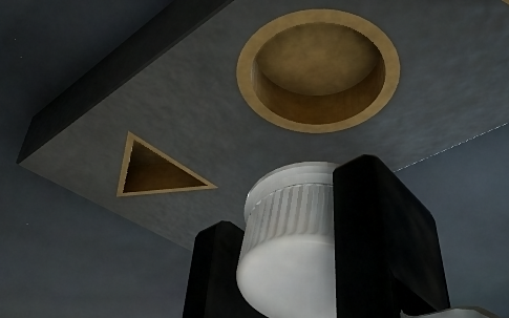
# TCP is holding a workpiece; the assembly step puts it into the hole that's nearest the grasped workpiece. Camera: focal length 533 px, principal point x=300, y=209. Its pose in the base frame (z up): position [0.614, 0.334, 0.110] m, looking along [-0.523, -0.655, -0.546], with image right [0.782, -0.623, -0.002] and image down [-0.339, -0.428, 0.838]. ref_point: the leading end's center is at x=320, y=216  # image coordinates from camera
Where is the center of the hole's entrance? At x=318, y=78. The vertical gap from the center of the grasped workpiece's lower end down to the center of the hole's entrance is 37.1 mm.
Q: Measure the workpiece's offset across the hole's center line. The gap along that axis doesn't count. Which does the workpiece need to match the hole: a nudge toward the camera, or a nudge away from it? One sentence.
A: It needs a nudge away from the camera.
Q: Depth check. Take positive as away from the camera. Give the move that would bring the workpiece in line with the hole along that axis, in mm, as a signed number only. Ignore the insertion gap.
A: +1.6
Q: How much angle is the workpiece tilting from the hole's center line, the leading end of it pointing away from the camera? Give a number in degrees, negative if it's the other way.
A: 10
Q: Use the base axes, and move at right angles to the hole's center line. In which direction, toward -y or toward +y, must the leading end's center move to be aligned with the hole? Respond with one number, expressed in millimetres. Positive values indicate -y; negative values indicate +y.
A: 1.5
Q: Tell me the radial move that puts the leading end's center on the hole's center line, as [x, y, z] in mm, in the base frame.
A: [-0.8, -1.5, 0.0]
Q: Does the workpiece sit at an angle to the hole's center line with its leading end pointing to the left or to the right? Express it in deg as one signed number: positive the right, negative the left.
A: 5
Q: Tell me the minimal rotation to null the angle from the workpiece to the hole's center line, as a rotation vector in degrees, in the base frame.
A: [11, -2, 0]
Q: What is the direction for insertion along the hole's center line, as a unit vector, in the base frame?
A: [0.00, 0.00, -1.00]
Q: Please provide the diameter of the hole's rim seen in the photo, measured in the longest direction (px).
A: 135 px
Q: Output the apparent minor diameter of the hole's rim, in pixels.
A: 102 px
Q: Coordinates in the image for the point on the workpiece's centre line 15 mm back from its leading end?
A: x=313, y=284
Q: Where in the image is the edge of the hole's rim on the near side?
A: x=316, y=22
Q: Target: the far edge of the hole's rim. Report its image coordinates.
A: x=318, y=124
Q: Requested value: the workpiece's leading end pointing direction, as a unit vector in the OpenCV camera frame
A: [0.09, -0.73, 0.68]
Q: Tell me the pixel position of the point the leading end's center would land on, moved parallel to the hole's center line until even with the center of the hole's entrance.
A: x=316, y=73
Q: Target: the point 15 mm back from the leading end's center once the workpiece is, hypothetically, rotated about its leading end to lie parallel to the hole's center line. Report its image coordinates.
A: x=321, y=292
